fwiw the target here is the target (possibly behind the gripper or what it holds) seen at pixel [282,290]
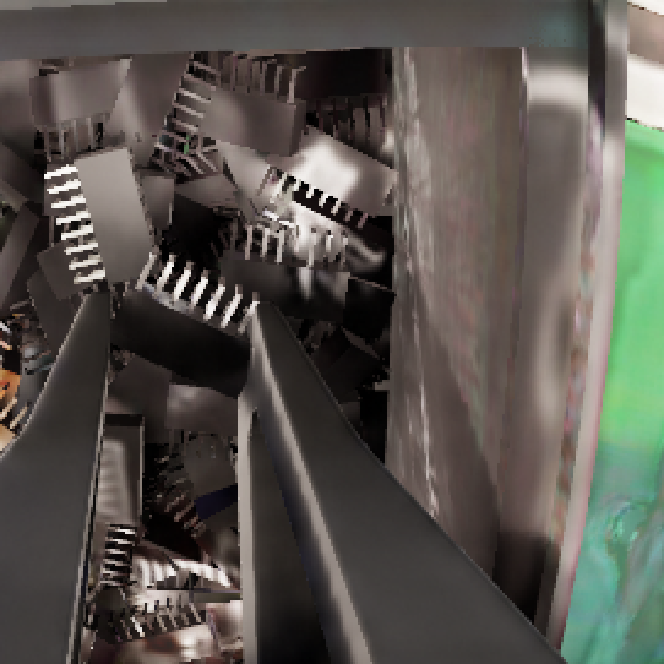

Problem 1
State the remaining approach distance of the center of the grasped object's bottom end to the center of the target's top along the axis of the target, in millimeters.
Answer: 19.3 mm
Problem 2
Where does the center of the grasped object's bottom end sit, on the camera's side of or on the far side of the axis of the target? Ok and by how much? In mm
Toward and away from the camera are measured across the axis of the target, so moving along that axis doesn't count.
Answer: Camera's side, 1.9 mm
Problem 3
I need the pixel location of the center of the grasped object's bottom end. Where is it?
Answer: (193, 315)
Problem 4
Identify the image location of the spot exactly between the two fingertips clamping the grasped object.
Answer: (177, 324)
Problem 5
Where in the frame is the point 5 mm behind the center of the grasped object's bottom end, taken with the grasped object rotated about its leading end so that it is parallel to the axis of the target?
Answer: (191, 327)
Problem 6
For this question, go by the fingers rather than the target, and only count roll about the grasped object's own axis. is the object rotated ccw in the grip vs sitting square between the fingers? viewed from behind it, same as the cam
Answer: no
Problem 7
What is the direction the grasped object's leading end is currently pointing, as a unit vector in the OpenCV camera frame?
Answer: [0.09, -0.27, 0.96]
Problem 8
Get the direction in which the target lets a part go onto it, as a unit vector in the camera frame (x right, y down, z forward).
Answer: [0.10, -0.25, 0.96]
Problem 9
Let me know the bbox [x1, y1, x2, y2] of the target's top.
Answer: [215, 257, 350, 323]
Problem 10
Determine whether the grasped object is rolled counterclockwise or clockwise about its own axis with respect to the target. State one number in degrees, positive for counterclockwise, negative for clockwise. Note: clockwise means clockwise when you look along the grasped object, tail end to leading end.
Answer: -19
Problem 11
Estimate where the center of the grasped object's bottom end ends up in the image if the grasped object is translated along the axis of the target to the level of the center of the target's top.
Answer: (201, 274)
